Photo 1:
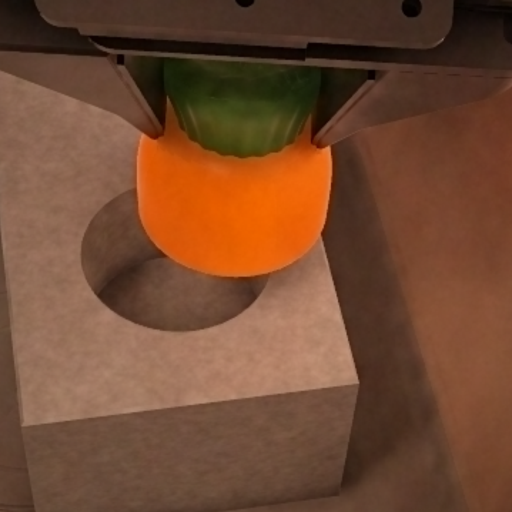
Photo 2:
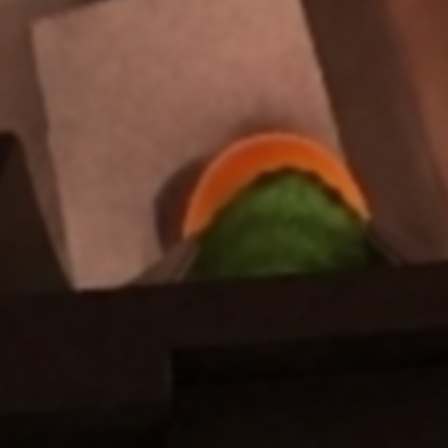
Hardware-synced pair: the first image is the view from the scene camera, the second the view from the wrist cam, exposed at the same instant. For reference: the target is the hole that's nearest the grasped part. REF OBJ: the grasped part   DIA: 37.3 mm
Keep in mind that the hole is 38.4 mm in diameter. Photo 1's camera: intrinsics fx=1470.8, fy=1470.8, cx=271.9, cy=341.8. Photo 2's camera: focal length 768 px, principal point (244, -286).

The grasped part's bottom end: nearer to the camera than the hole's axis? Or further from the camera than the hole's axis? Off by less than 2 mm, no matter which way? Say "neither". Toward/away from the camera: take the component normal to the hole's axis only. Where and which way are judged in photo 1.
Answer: further
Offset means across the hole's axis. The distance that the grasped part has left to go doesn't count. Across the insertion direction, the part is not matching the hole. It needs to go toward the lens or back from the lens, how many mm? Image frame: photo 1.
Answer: Toward the lens, 4.7 mm.
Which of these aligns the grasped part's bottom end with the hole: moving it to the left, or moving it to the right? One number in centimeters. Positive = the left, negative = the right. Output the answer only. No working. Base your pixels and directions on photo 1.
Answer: 1.07
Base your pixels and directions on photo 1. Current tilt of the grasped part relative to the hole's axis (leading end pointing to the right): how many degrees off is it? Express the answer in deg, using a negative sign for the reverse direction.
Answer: 0
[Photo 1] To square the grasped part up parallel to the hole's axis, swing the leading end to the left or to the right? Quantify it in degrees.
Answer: 0°
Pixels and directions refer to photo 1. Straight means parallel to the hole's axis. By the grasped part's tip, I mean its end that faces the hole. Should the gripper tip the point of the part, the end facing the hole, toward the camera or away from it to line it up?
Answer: Away from it
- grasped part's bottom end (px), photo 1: (232, 209)
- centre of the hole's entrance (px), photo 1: (177, 253)
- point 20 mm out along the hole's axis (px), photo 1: (176, 187)
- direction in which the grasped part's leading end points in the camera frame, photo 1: [-0.05, 0.64, 0.76]
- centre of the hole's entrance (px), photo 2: (229, 250)
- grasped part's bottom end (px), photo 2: (276, 231)
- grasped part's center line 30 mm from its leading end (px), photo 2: (279, 266)
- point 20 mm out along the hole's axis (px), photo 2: (225, 284)
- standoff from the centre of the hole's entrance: 0.84 cm
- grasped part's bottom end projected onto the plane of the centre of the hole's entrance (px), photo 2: (276, 220)
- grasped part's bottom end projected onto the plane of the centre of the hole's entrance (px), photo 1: (231, 236)
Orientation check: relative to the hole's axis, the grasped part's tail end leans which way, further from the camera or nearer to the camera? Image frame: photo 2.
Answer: nearer
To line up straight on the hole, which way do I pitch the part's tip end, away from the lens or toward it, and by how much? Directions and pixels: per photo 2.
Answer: Toward the lens, 5°
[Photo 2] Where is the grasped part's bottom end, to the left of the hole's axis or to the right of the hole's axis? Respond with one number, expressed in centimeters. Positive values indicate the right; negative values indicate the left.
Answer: 1.01
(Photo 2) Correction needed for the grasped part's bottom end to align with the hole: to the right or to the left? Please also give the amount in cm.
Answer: left, 1.01 cm
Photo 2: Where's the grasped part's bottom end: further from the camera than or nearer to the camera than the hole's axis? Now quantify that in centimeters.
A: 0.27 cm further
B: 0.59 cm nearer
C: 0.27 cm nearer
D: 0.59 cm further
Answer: B
